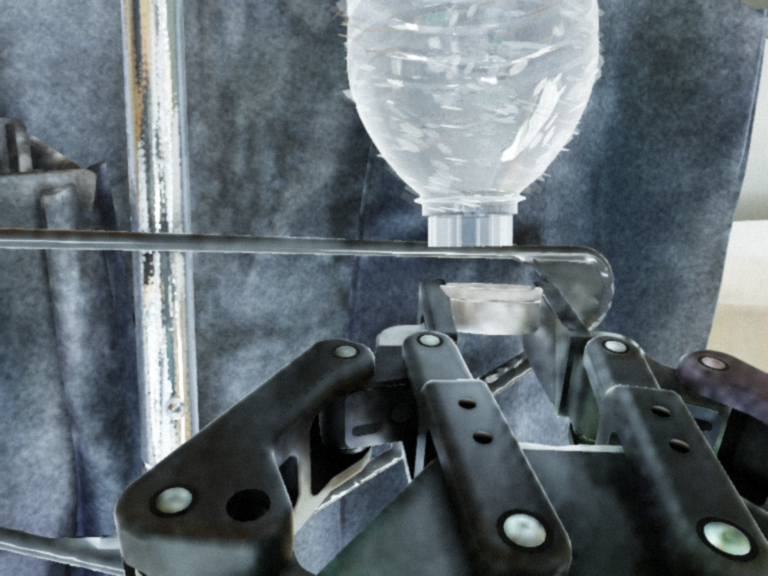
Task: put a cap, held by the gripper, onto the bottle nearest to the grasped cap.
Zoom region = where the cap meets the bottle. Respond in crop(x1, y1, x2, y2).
crop(400, 150, 640, 390)
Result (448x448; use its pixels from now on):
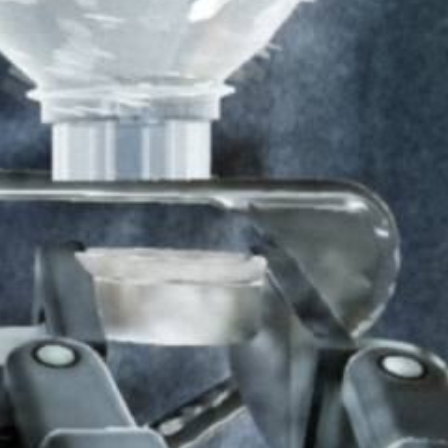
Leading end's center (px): (167, 254)
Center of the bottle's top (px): (129, 179)
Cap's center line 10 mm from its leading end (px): (165, 320)
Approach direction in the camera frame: [-0.01, -1.00, -0.07]
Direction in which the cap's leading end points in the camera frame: [0.03, -1.00, -0.06]
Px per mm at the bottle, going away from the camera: 0.1
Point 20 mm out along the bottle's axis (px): (129, 316)
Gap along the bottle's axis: 11 mm
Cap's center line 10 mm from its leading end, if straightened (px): (167, 320)
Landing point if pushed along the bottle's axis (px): (168, 179)

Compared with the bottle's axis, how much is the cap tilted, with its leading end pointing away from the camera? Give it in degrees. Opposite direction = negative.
1.1

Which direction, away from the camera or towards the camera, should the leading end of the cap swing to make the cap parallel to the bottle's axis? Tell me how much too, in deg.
1.1 degrees towards

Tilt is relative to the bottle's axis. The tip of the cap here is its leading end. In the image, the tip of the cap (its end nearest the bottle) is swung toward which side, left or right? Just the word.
right
